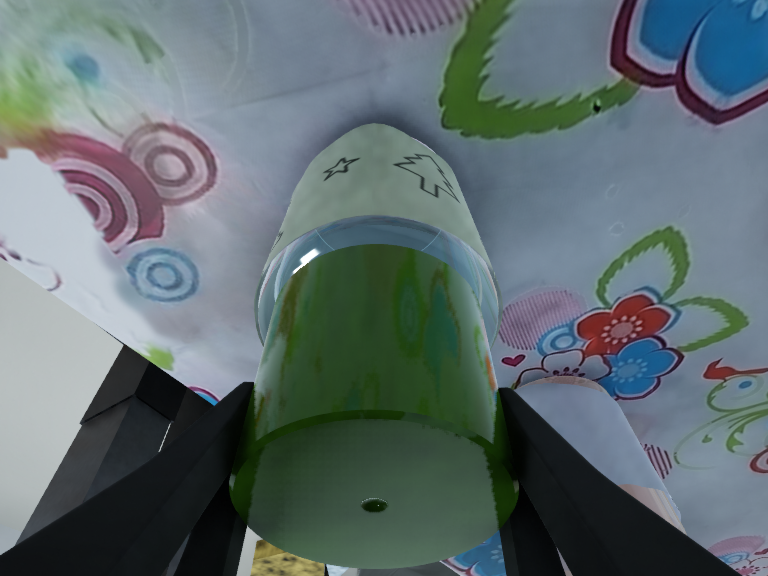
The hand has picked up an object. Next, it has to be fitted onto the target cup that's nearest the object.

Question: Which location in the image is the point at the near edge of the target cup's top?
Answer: [378, 230]

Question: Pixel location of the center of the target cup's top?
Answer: [378, 331]

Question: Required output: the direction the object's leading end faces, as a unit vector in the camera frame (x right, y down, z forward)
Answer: [0.00, -0.62, 0.79]

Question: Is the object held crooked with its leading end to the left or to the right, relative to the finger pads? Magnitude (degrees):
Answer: left, 1°

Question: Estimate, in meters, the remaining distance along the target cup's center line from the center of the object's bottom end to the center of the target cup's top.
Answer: 0.0076 m

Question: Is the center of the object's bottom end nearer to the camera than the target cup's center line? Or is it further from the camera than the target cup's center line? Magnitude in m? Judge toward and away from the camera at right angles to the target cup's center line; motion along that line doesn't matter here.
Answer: nearer, 0.0070 m

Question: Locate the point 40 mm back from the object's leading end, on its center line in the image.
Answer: [374, 478]

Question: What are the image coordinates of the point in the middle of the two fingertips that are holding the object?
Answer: [376, 406]

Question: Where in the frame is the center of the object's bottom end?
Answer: [377, 331]

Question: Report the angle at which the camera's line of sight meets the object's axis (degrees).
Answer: 43°

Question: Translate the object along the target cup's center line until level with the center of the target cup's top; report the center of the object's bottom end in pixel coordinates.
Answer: [377, 312]

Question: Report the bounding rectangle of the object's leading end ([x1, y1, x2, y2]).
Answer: [272, 243, 482, 400]
